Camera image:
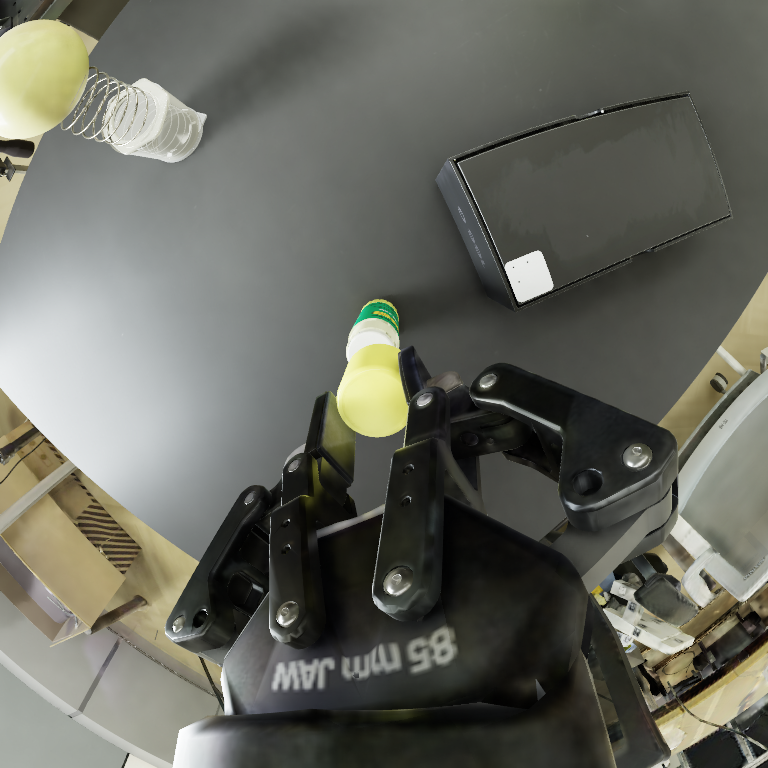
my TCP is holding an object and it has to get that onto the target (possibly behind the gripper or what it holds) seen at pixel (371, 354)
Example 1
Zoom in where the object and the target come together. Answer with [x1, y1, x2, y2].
[340, 310, 460, 430]
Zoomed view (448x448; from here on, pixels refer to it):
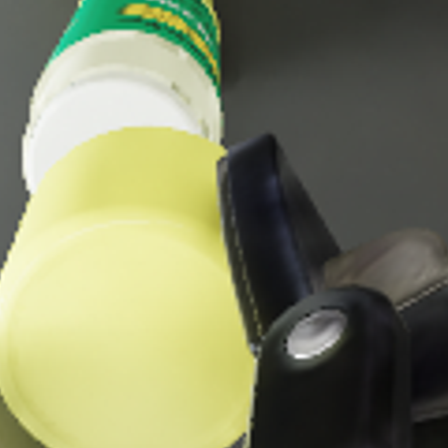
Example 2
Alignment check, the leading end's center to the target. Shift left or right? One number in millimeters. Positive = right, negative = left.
-6.0
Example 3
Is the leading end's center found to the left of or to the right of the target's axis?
right
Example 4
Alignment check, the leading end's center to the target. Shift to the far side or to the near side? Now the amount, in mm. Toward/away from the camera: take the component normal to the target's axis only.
1.3 mm to the near side
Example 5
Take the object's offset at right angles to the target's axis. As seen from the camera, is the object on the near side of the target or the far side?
far
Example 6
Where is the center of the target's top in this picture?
(115, 167)
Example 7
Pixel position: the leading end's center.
(150, 248)
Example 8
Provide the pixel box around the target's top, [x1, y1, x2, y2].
[27, 80, 205, 252]
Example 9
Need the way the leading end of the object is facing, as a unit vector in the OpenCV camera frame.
[0.05, -0.38, 0.92]
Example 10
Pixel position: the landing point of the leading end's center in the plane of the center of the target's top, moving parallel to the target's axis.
(157, 183)
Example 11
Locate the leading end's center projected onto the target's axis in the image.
(102, 230)
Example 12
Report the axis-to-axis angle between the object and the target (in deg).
3
